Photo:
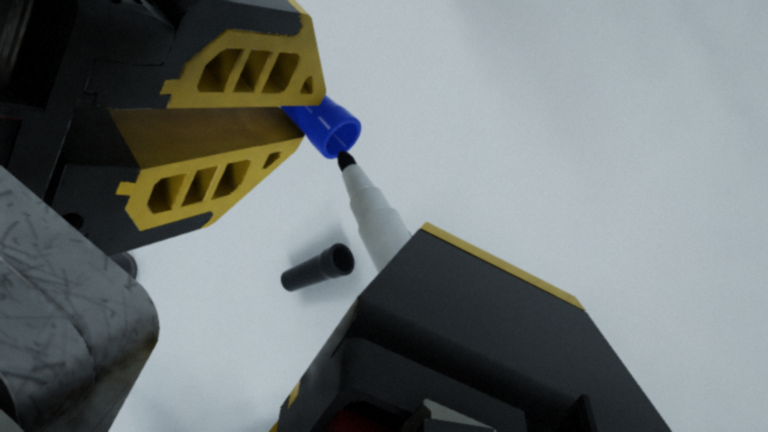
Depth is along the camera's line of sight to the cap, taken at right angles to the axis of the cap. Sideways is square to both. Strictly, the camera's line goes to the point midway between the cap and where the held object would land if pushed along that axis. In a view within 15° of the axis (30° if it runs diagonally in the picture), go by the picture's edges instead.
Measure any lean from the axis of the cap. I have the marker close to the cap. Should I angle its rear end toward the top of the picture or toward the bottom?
Top
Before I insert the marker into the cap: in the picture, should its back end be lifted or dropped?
Lifted
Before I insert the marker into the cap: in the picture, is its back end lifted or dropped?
Dropped
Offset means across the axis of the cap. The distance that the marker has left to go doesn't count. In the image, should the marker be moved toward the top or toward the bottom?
Top
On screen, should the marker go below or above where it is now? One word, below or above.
above
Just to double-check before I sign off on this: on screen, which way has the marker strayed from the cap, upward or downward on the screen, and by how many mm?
Downward, 3 mm
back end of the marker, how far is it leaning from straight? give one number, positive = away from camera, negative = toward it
-16°
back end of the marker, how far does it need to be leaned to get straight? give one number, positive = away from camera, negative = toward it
+16°
